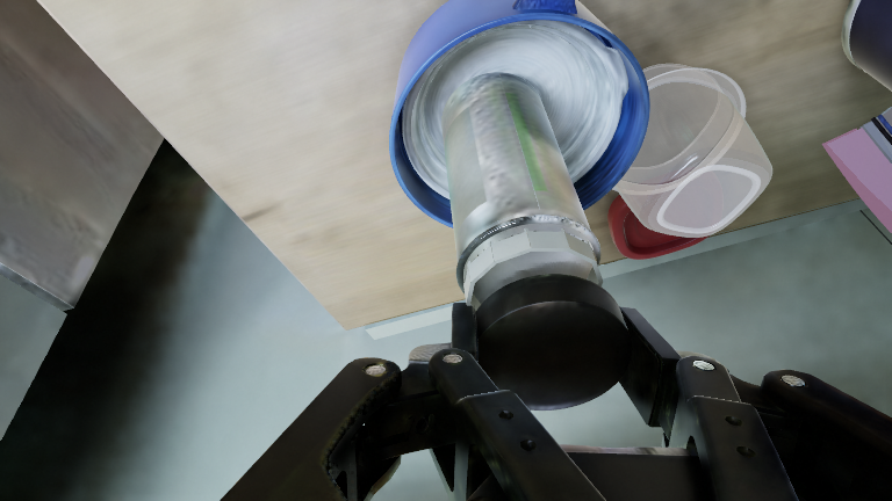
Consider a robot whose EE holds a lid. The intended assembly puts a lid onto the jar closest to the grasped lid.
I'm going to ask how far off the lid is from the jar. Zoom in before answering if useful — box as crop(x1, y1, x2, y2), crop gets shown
crop(380, 160, 660, 440)
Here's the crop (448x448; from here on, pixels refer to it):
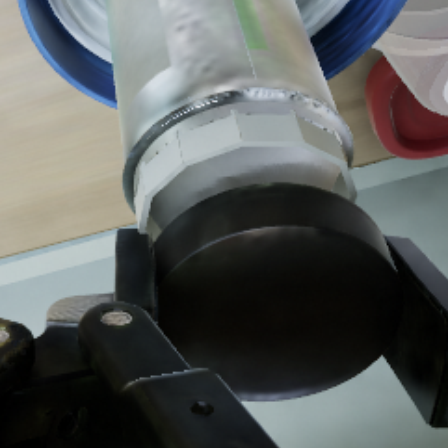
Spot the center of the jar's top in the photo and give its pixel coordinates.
(246, 213)
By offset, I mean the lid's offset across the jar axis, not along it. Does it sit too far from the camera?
Yes.
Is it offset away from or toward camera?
Away
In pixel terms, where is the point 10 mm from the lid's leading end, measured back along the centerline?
(272, 314)
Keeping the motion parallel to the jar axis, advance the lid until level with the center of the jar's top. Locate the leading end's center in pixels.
(256, 245)
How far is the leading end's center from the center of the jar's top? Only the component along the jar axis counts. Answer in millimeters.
8.0 mm
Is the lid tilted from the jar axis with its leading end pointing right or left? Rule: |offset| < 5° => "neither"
neither
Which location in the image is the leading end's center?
(264, 277)
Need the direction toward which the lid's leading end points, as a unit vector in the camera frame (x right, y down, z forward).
[0.01, -0.58, 0.82]
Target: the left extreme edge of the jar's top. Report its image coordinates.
(140, 237)
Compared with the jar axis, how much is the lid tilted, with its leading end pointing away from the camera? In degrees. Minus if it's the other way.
14
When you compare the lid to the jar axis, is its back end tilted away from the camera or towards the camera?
towards
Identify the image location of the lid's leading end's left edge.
(146, 301)
